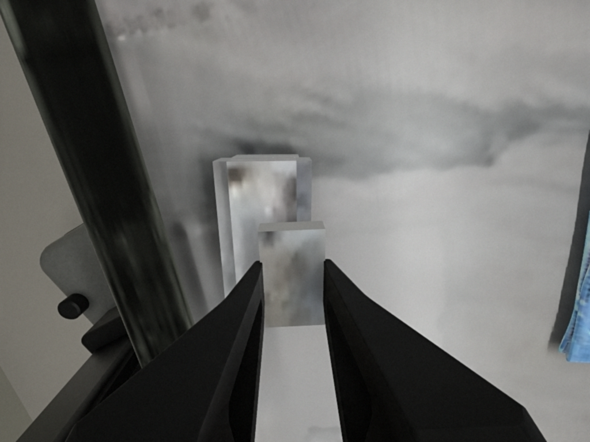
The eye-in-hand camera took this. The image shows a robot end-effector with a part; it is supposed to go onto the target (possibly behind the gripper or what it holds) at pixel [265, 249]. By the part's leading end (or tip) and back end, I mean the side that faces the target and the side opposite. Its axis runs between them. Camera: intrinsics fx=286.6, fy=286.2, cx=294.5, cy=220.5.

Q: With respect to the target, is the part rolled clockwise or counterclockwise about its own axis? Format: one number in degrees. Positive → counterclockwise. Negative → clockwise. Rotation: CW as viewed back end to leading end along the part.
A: 1
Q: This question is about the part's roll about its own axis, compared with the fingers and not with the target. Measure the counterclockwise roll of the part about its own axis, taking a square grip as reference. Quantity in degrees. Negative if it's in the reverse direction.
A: 1
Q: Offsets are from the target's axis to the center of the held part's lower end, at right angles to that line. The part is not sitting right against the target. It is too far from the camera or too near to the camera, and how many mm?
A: Too far from the camera, by 2.9 mm.
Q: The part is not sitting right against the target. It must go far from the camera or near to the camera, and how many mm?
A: Near to the camera, by 2.9 mm.
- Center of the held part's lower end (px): [292, 269]
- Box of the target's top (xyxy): [225, 160, 298, 323]
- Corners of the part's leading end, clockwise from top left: [259, 223], [322, 220], [322, 311], [266, 313]
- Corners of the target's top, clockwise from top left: [225, 161], [296, 160], [298, 322], [239, 323]
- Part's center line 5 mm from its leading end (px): [293, 275]
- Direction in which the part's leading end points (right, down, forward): [-0.03, -0.33, 0.94]
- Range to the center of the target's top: 13.2 cm
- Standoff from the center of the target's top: 12.5 mm
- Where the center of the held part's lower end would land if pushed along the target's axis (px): [292, 257]
